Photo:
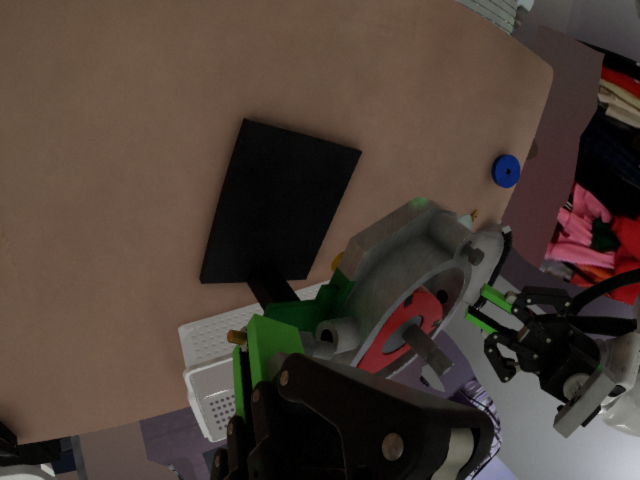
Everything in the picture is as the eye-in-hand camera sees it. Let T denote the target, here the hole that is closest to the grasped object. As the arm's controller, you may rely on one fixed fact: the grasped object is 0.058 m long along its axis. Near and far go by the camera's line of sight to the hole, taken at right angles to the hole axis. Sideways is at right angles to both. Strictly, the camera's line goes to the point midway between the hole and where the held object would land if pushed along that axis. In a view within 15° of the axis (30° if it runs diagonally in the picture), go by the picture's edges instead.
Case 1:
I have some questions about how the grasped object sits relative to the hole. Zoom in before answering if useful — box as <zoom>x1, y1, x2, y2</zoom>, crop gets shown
<zoom>280, 300, 380, 400</zoom>
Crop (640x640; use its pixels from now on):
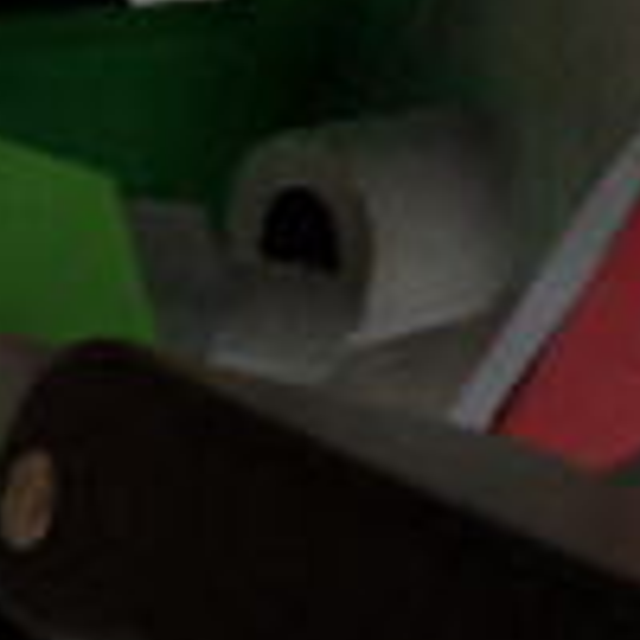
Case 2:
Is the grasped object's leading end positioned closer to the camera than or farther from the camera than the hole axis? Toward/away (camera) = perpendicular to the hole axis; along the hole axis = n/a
Closer
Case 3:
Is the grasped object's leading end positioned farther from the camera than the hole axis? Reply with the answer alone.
No
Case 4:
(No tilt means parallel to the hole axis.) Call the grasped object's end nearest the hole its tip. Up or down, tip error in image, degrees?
Down 14.6°
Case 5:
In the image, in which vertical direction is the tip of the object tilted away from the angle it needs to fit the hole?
Down
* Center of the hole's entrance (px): (297, 243)
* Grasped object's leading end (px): (313, 326)
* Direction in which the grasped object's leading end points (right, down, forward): [0.77, 0.30, 0.57]
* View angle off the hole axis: 51.5 degrees
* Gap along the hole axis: 4 mm
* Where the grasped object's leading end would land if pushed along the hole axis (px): (352, 317)
